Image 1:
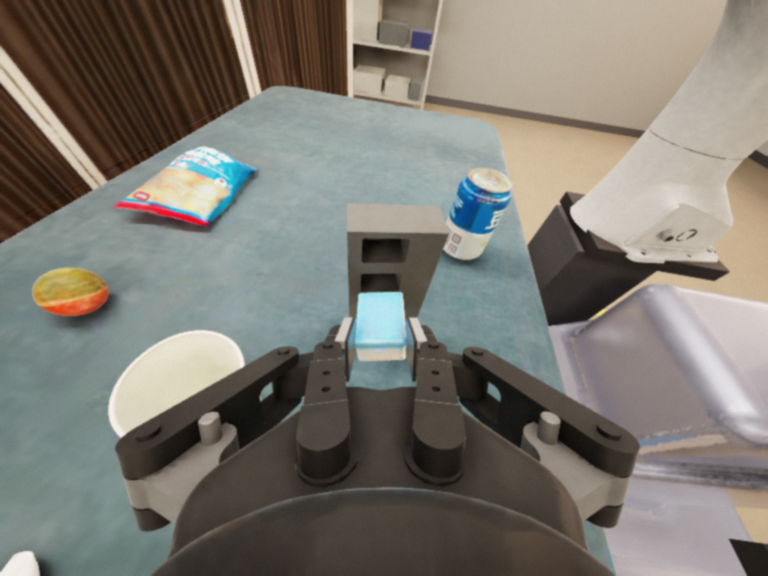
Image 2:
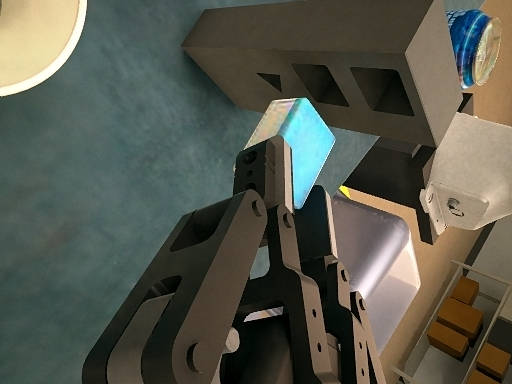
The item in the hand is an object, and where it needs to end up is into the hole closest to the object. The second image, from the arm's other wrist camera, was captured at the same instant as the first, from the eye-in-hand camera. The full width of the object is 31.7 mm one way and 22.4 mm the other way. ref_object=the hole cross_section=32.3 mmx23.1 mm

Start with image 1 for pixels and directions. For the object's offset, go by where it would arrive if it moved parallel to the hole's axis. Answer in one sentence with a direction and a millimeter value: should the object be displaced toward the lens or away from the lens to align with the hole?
It should be displaced 4.3 mm away from the lens.
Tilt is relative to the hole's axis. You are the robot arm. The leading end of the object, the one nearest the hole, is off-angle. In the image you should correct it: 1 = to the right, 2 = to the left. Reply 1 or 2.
2
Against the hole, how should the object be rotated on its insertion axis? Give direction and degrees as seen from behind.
Clockwise 7°
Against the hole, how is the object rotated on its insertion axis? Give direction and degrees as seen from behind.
Anticlockwise 7°
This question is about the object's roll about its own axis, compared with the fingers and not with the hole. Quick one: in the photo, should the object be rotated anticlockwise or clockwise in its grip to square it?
It should be rotated clockwise in its grip.
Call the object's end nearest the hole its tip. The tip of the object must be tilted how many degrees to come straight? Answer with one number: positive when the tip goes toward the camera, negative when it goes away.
+7°
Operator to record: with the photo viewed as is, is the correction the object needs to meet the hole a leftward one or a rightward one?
Rightward
